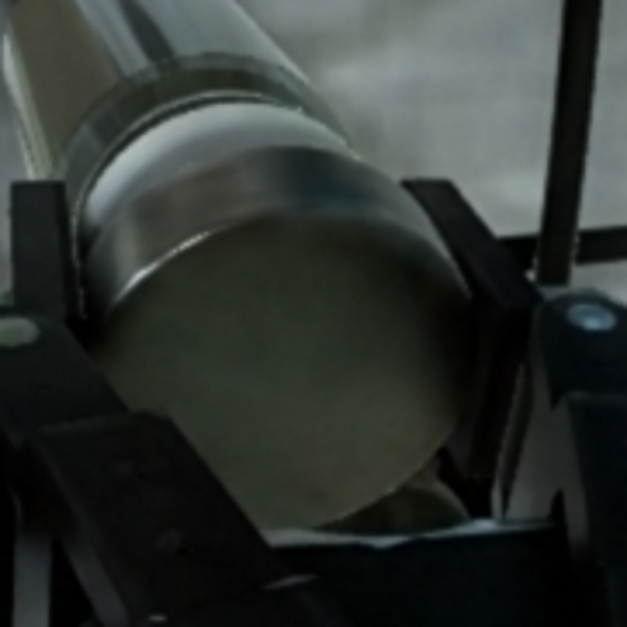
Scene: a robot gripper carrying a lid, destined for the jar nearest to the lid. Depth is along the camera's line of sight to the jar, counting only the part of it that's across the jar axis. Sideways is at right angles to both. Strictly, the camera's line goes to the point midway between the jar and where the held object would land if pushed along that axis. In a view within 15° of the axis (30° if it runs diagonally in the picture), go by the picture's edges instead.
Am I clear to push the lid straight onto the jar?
No. Tilt the lid's back end 5.5 deg to the right and 4.8 deg nearer to the camera, pivoting on its leading end. Then slide it straight on.
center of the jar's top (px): [240, 273]
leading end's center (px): [259, 313]
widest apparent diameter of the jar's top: 326 px
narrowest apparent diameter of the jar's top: 282 px
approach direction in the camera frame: [-0.08, -0.35, 0.93]
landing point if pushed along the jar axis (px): [239, 274]
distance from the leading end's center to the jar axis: 0.2 mm
